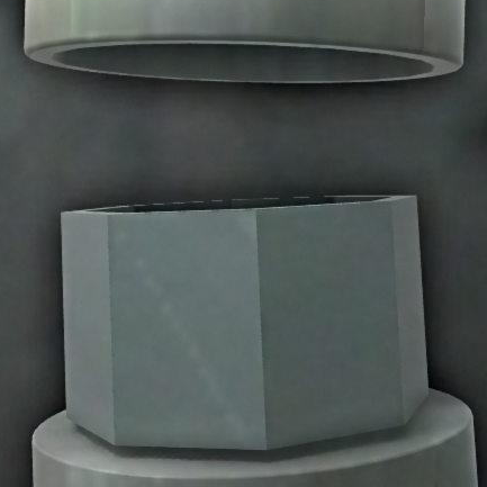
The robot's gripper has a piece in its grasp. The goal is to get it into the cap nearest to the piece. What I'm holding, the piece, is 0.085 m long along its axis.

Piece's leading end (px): (240, 202)
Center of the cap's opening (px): (243, 65)
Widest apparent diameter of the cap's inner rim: 381 px
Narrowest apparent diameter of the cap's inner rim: 37 px
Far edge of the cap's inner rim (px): (243, 80)
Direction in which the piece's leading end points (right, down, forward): [-0.05, -0.99, 0.11]
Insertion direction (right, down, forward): [0.03, -0.99, 0.10]
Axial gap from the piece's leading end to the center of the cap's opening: 9.1 mm
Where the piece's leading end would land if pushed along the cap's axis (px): (244, 67)
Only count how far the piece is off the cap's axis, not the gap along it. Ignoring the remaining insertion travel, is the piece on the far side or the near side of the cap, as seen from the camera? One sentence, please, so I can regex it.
It is on the far side.
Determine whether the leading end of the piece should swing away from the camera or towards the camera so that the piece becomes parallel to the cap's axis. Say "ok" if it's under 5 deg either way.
ok
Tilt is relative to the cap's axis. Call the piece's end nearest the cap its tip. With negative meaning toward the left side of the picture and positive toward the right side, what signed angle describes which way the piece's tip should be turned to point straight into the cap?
+5°
